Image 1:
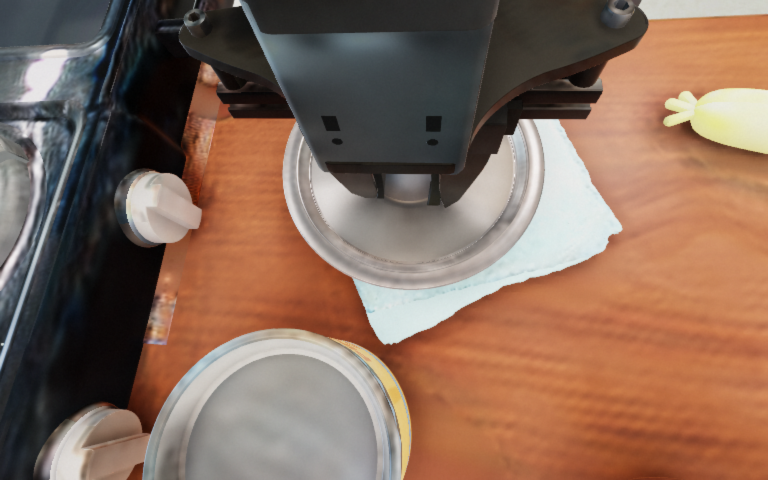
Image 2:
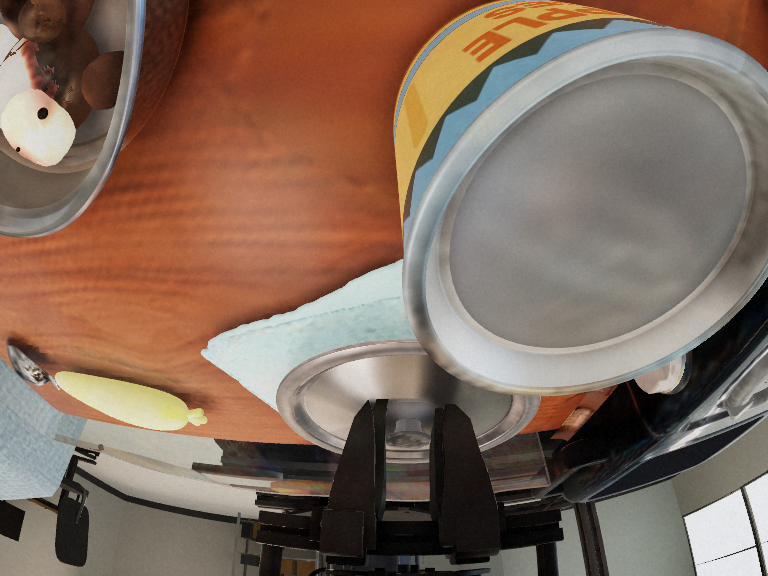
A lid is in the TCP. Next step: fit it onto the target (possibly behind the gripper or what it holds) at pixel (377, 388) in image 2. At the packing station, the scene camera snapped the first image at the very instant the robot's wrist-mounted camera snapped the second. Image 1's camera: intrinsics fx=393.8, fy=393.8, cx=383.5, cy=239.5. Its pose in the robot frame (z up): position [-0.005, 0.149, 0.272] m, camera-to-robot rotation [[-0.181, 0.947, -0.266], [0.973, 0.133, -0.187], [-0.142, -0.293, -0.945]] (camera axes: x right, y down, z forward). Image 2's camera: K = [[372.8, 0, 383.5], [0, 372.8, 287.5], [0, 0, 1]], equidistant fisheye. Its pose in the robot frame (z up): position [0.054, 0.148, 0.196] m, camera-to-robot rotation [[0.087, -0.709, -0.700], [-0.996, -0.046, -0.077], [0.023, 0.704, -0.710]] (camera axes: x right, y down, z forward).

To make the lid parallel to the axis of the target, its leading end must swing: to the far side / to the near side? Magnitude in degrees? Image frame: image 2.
0.7 degrees to the near side
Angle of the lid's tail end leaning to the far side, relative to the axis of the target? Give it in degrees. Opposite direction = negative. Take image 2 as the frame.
-0.7
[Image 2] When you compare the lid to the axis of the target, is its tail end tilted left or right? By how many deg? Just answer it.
3.3 degrees left
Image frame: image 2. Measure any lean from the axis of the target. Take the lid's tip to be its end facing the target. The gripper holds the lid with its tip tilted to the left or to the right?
The tip is tilted to the right.
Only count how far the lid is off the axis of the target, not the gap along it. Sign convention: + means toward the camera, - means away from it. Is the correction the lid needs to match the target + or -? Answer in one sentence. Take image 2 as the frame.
The correction is -.
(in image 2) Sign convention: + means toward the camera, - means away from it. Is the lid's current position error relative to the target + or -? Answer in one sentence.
The error is +.
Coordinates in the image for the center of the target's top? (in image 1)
(440, 174)
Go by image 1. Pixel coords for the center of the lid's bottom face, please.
(410, 164)
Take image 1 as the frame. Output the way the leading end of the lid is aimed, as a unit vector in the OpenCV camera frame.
[0.09, 0.28, 0.96]
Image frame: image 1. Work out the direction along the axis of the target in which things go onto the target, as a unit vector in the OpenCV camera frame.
[0.14, 0.29, 0.95]
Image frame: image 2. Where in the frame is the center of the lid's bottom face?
(408, 412)
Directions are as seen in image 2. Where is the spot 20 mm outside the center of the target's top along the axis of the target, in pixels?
(378, 432)
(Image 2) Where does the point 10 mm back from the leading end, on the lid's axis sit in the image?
(408, 436)
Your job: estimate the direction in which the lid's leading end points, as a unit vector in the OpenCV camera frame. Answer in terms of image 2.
[0.03, -0.70, 0.72]
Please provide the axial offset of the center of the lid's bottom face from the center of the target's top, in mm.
12.8
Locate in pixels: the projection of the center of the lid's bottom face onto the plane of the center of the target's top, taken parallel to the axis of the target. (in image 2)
(406, 384)
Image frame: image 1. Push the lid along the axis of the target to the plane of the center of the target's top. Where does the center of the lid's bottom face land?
(412, 178)
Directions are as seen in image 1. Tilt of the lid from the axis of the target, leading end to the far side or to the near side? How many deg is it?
1.1 degrees to the far side
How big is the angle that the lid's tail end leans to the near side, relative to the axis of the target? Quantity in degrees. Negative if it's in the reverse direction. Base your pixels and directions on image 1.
1.1
